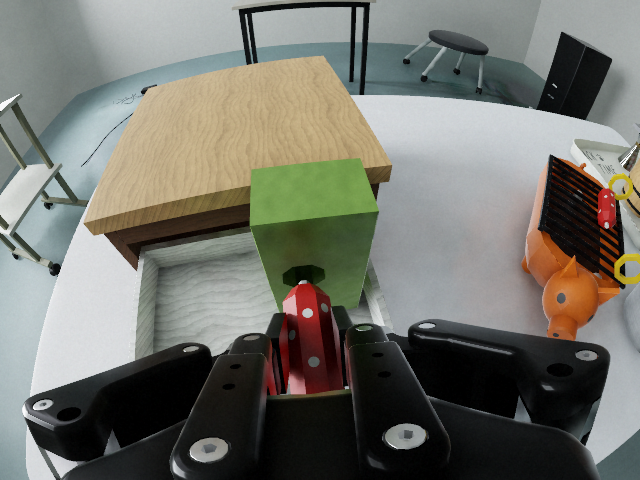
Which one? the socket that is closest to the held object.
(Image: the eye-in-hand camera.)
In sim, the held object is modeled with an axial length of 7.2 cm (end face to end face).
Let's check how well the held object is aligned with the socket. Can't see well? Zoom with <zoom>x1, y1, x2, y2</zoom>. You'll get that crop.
<zoom>180, 190, 390, 400</zoom>
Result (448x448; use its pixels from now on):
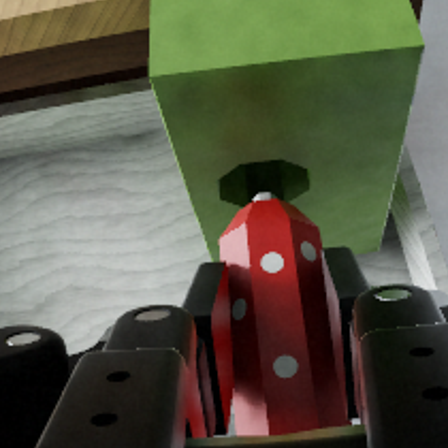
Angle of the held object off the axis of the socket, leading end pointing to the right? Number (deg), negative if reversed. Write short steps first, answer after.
Leading end at (264, 197)
50 mm back along its center line: (291, 408)
If it were straight, that would be at (292, 410)
The difference has a component of 0.7 px to the left
At about 5.0 px/mm, that's 0.7 / 5.0 = 0.1 mm
Its tail end leans asin(0.1 / 50) = 0° that way
Final answer: 0
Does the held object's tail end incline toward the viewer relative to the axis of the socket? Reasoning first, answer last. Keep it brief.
If it were straight, the held object would be seen about 62° from end-on
It's seen about 59° from end-on
Its tail end leans 62 - 59 = 3° toward the viewer, so its leading end points away from the viewer
Final answer: Yes
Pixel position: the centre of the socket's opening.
(264, 185)
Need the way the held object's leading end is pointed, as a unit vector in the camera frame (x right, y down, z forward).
[-0.13, -0.77, 0.62]
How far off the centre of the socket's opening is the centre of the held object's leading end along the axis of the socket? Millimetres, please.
5.1 mm
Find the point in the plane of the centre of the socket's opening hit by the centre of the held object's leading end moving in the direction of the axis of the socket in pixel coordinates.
(262, 178)
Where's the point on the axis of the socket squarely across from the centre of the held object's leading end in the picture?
(266, 203)
